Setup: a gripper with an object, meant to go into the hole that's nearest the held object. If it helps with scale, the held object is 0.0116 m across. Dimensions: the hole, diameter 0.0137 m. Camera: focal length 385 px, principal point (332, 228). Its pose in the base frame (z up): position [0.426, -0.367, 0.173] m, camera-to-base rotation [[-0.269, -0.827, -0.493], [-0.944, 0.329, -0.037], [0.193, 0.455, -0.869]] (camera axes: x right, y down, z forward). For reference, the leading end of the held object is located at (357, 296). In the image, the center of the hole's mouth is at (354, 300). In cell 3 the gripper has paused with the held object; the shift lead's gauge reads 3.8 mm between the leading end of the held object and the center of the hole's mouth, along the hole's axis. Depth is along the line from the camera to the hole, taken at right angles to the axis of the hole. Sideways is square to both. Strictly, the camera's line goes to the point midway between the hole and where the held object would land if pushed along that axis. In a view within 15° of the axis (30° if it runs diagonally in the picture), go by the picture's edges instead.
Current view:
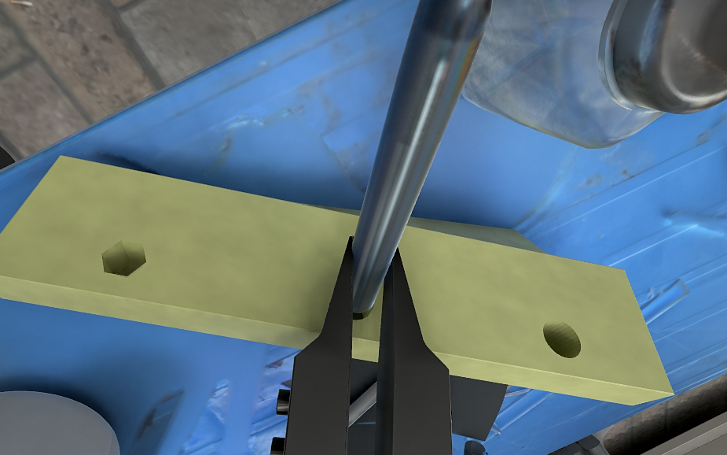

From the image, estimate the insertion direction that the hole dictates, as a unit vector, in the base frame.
[-0.82, 0.33, -0.47]
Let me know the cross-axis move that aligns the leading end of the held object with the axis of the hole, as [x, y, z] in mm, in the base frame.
[0.2, -0.1, -0.5]
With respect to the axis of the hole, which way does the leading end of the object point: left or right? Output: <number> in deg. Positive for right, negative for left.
5
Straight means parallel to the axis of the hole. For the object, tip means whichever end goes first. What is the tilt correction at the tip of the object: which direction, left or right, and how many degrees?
Left, 5°
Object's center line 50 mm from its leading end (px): (393, 187)
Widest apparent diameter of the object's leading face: 36 px
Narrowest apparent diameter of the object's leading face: 31 px
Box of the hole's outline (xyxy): [333, 281, 374, 320]
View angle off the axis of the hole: 28°
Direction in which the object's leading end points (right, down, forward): [-0.11, 0.62, 0.78]
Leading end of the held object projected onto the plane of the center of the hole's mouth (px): (354, 301)
